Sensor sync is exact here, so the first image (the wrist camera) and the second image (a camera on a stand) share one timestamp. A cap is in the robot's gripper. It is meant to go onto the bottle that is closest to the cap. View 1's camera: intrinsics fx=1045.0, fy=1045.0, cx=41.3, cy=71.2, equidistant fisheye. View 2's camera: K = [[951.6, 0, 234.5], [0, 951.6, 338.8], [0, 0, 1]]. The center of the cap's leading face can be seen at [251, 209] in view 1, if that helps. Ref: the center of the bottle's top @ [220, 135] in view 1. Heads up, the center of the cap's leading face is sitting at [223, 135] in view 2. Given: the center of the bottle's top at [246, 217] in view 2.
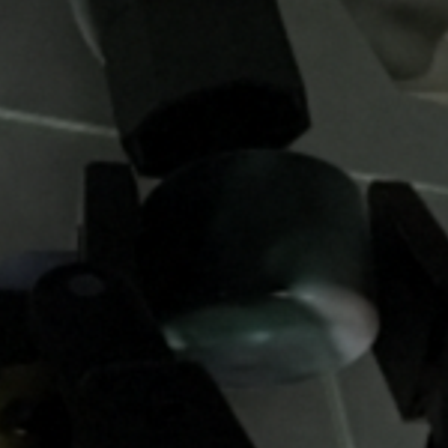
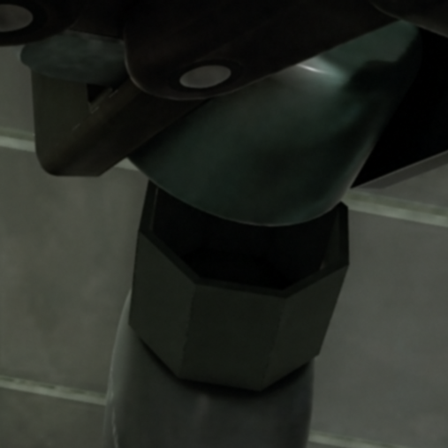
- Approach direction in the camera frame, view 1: [-0.14, -0.82, 0.56]
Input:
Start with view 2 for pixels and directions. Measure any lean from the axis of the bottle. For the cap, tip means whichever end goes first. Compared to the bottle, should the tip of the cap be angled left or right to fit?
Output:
Right.
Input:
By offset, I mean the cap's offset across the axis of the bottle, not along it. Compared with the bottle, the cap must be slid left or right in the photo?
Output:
Right
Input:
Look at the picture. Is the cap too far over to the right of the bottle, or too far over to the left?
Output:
left
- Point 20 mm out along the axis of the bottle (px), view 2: [271, 97]
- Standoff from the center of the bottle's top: 11.2 mm
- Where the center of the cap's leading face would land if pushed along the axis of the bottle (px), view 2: [212, 199]
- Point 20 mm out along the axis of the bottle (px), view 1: [250, 251]
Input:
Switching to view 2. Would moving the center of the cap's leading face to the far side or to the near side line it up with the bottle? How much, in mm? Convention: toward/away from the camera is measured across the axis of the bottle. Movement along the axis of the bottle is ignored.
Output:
2.5 mm to the near side
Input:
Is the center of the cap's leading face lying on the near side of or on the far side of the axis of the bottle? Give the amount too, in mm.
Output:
2.5 mm to the far side
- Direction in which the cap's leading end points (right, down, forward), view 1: [0.05, -0.78, 0.62]
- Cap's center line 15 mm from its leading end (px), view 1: [256, 296]
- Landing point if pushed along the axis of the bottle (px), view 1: [235, 148]
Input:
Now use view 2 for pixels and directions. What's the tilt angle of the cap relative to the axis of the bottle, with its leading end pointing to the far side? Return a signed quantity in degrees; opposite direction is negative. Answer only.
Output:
-2
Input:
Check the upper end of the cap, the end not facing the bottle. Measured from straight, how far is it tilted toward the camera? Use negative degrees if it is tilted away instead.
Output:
-2°
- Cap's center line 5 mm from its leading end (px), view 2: [236, 105]
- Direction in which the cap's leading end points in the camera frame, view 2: [-0.35, 0.63, 0.70]
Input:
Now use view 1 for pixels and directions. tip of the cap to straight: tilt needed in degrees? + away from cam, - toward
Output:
-7°
